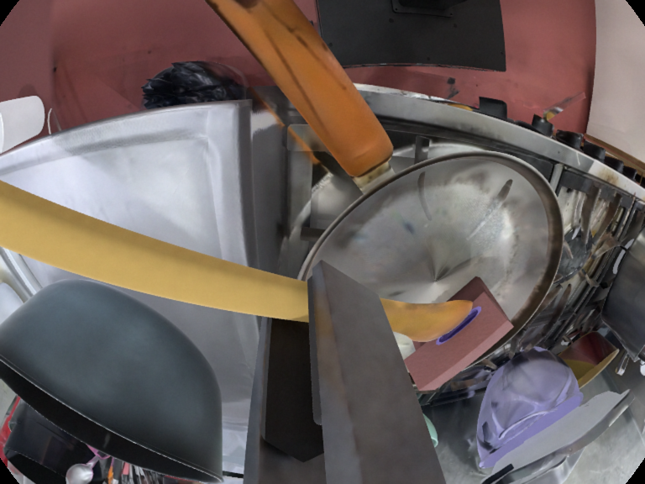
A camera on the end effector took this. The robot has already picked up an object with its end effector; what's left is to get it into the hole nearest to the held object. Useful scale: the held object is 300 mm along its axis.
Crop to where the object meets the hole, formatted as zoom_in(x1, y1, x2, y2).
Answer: zoom_in(300, 220, 490, 410)
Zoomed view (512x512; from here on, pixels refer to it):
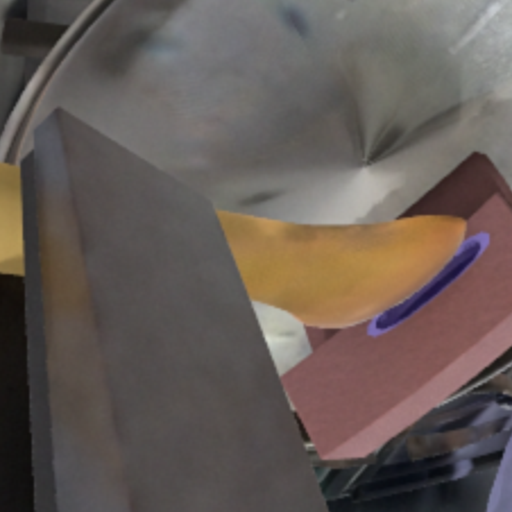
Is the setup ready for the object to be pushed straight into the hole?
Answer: Not yet. Tilt the object's rear end 6° up in the image and 8° farther from the camera, pivoting on its leading end. Shift the object 1.8 mm down in the image. Then push it straight in.
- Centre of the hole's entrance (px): (428, 285)
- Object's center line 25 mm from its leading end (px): (403, 276)
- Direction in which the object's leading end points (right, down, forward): [0.69, 0.29, 0.67]
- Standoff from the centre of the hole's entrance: 3.2 mm
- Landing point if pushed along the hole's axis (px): (430, 280)
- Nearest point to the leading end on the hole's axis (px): (424, 283)
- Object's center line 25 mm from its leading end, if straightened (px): (397, 262)
